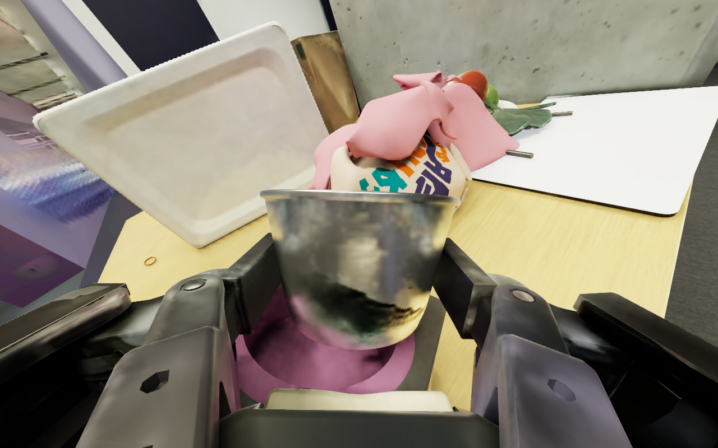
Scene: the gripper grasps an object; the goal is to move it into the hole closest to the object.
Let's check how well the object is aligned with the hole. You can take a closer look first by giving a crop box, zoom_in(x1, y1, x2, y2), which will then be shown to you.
zoom_in(160, 68, 540, 448)
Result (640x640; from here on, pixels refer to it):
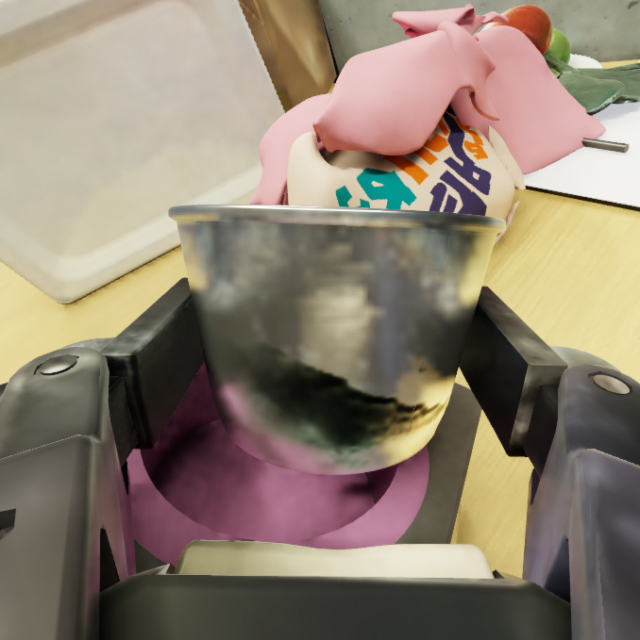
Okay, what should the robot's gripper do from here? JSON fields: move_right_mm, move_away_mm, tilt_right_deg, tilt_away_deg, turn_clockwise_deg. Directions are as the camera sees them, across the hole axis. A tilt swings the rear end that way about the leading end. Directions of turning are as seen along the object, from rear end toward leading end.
{"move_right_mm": -13.7, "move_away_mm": 3.8, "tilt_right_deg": 9, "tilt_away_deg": -11, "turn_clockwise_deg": 0}
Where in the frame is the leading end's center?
[329, 407]
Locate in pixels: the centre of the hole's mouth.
[279, 411]
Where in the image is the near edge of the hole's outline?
[241, 538]
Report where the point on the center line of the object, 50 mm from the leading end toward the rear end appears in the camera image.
[336, 225]
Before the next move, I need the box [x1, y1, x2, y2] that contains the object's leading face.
[222, 367, 435, 480]
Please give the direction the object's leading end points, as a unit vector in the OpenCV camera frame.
[-0.04, 0.99, 0.09]
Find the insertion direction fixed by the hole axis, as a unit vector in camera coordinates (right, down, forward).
[-0.19, 0.94, 0.29]
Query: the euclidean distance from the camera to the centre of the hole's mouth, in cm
11.3 cm
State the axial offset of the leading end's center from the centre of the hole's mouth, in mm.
8 mm
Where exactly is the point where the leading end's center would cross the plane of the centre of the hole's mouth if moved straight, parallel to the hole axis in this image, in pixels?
[324, 430]
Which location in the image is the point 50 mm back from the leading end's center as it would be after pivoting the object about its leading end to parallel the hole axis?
[369, 233]
